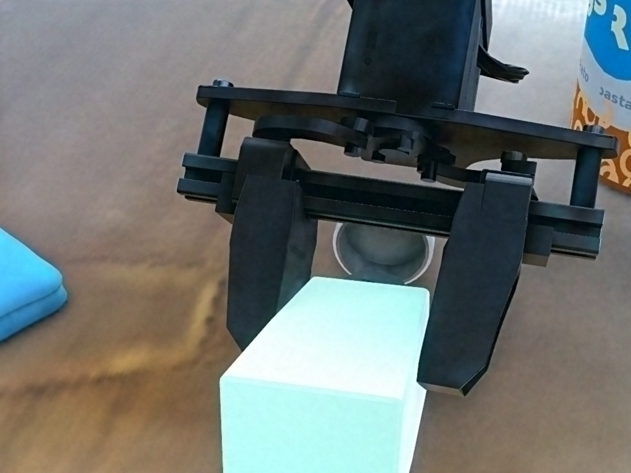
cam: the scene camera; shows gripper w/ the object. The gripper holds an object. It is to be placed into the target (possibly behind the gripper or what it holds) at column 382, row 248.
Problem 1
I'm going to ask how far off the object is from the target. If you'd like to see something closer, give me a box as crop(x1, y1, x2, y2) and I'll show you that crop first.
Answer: crop(180, 103, 550, 473)
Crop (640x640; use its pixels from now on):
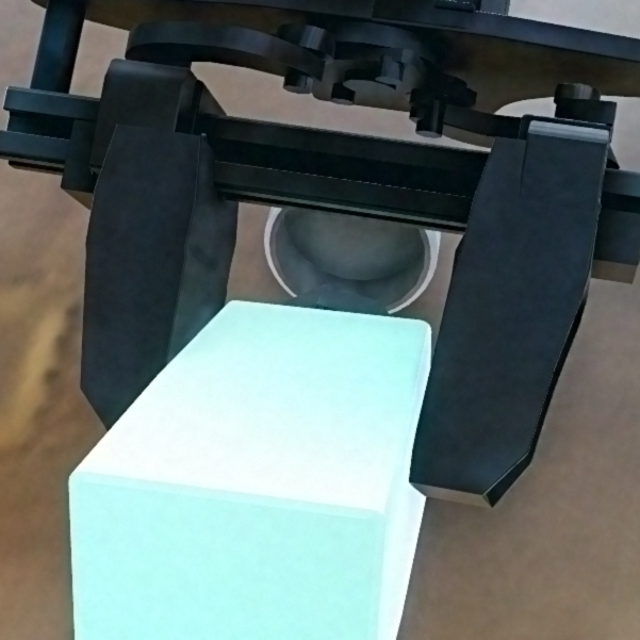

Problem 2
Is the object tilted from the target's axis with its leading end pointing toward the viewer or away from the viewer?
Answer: away

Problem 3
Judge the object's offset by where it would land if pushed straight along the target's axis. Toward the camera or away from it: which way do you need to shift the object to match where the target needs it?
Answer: Toward

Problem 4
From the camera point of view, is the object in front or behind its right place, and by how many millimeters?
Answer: Behind, 4 mm
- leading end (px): (335, 352)
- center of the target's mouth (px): (349, 251)
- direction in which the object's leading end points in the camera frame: [0.26, -0.38, 0.89]
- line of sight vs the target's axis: 35°
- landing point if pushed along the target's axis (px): (353, 271)
